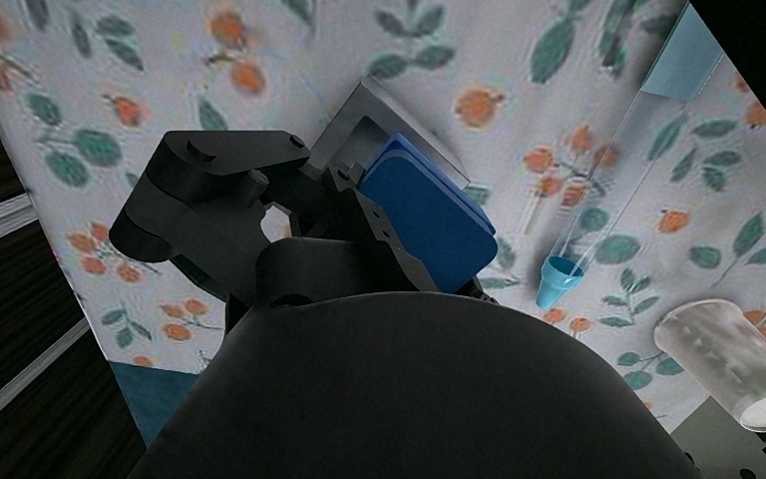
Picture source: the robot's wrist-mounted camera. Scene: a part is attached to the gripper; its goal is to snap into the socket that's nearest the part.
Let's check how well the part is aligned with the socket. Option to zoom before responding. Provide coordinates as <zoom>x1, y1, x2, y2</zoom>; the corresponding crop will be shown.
<zoom>220, 0, 590, 370</zoom>
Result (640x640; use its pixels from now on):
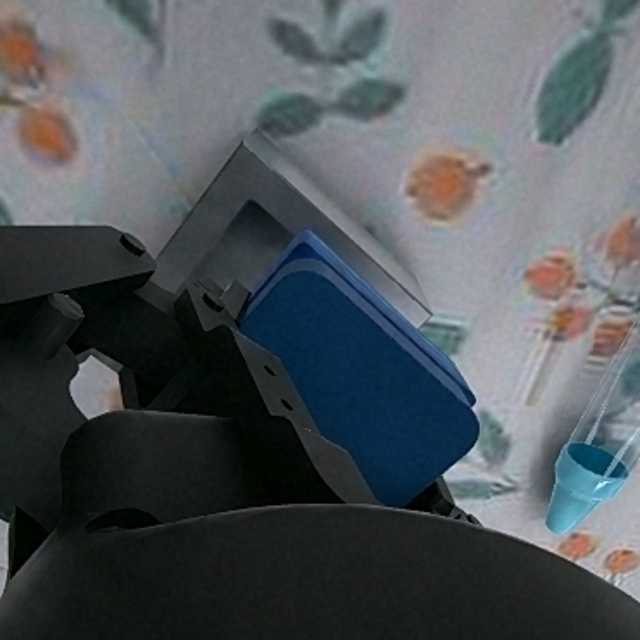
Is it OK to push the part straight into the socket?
No. Tilt the part's rear end 6 deg away from the viewer, pivoting on its leading end. Shift the part 19.3 mm to the left and 2.1 mm away from the viewer. Then push it straight in.
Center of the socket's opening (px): [264, 323]
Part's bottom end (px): [314, 370]
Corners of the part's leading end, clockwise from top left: [305, 224], [456, 364], [321, 490], [177, 376]
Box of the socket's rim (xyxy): [145, 196, 386, 425]
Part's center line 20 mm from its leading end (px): [313, 393]
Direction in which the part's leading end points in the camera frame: [0.06, -0.41, 0.91]
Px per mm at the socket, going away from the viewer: 2.4
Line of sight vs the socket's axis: 22 deg
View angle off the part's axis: 20 deg
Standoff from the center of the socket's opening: 39.7 mm
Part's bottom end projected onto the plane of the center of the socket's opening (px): [314, 323]
